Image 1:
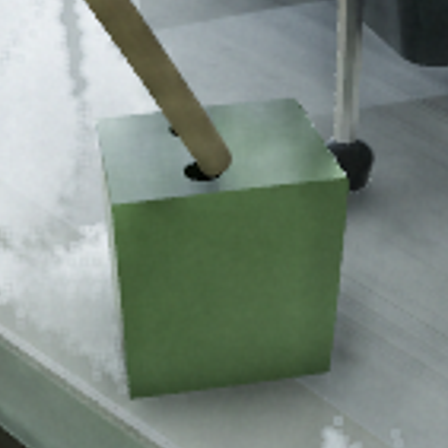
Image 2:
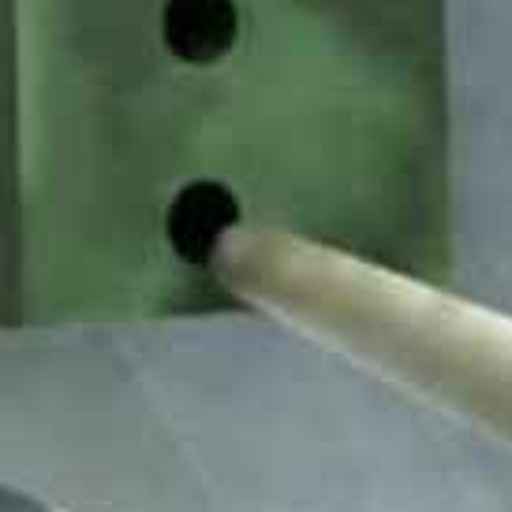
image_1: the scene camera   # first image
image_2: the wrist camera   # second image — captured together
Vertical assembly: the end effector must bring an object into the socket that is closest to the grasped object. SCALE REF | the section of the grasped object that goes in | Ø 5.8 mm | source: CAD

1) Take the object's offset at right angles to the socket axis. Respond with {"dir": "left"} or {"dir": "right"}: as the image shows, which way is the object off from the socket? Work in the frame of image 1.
{"dir": "right"}
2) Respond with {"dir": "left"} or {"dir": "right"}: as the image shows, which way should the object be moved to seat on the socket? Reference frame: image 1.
{"dir": "left"}
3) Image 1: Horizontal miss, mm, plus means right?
2.8 mm
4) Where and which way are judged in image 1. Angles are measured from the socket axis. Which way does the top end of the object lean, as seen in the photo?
Left
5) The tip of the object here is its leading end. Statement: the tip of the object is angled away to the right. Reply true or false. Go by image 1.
true
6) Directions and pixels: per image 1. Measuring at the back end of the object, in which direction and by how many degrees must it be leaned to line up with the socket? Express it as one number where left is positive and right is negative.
-26°
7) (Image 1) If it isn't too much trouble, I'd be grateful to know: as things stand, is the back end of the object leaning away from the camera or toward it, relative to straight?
Toward
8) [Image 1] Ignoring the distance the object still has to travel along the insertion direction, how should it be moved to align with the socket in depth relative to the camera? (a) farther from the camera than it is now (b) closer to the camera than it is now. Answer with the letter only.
a
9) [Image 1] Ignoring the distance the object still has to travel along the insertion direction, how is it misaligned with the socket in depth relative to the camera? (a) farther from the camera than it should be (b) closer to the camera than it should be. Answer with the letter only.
b
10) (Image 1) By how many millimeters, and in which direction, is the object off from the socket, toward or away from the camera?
2.2 mm toward the camera
